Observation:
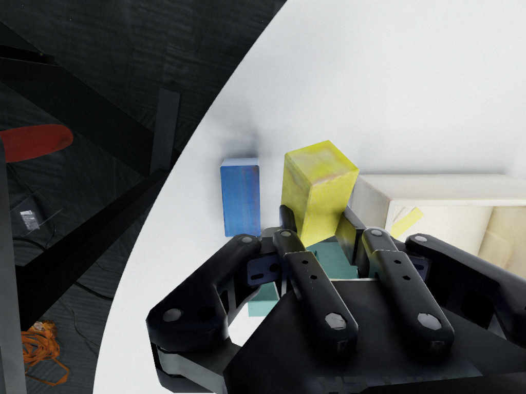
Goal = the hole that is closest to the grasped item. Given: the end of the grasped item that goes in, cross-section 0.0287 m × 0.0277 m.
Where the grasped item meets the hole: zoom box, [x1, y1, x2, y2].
[170, 100, 420, 350]
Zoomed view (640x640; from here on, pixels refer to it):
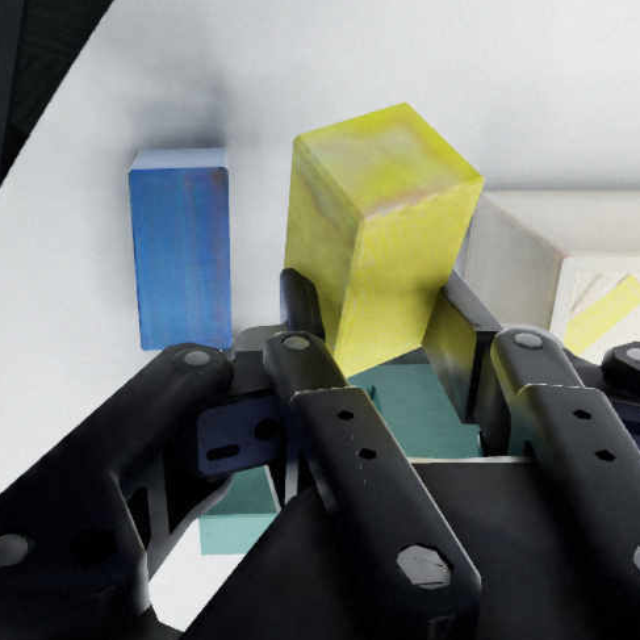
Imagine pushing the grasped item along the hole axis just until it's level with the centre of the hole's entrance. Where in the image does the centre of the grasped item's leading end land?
(340, 422)
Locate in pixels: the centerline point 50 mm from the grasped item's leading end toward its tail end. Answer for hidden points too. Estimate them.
(378, 189)
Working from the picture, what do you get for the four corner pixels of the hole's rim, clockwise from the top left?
(278, 387), (375, 385), (395, 461), (286, 464)
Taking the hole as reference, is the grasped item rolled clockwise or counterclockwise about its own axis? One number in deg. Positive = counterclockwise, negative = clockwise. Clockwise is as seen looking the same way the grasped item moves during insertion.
23
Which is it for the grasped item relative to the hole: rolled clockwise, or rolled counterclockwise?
Counterclockwise
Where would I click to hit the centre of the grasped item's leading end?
(350, 324)
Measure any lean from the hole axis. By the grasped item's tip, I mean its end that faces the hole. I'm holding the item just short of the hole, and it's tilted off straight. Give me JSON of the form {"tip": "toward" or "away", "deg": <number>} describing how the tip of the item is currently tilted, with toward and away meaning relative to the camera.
{"tip": "away", "deg": 15}
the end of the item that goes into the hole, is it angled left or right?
left
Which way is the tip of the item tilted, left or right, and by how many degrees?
Left, 3 degrees
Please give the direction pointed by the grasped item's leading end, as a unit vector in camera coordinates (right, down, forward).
[0.01, 0.66, 0.75]
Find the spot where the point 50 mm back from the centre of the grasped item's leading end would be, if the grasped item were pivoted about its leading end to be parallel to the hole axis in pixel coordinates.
(369, 154)
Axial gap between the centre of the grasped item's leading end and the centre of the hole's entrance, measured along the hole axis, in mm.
37.8 mm
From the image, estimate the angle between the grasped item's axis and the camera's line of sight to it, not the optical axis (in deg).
36°
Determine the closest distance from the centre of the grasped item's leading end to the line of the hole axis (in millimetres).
1.9 mm
